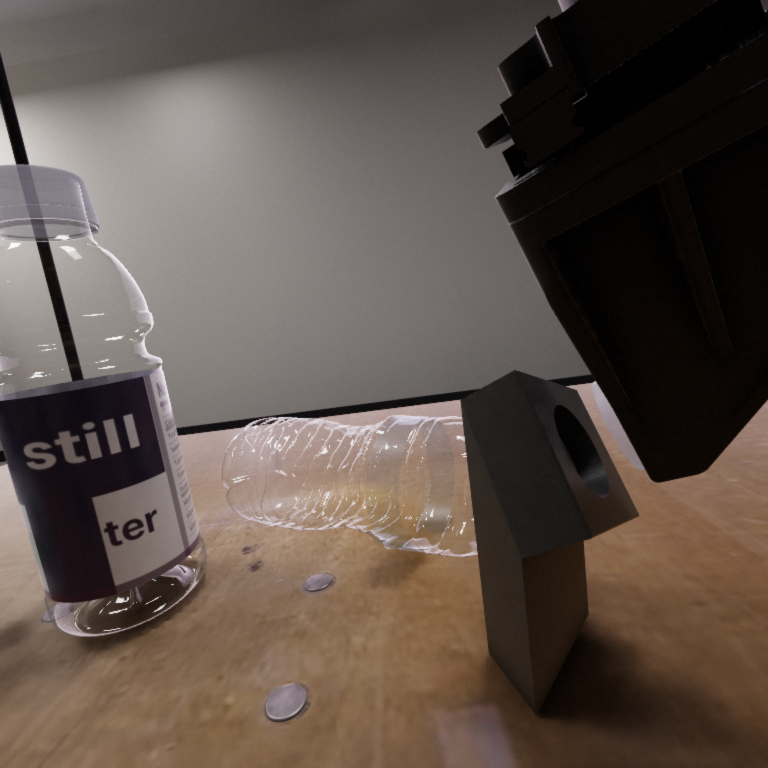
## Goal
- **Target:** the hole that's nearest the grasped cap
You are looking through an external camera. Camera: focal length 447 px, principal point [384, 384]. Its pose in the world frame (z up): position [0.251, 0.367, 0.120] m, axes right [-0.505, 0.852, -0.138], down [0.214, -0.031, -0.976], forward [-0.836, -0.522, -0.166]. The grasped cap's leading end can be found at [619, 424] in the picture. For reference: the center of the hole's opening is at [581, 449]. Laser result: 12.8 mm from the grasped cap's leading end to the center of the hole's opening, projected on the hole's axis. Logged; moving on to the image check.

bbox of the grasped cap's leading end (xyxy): [592, 381, 645, 470]

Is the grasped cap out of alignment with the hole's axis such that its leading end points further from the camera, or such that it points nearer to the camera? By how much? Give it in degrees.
0°

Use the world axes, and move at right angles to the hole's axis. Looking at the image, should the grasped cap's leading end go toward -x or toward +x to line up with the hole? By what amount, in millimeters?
+x, 0.3 mm

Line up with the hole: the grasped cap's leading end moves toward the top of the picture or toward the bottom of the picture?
down

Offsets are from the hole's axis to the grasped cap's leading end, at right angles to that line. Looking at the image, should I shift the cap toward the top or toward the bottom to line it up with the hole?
Shift it toward the bottom of the image.

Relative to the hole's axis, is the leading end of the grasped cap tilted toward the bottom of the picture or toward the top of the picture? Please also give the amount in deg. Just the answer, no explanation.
0°

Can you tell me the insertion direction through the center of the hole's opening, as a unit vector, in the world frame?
[0.00, -0.90, -0.44]
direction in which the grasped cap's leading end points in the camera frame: [-0.70, 0.46, 0.55]
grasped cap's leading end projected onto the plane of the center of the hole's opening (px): [577, 441]
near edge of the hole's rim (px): [567, 455]
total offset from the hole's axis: 2.6 mm
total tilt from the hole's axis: 1°
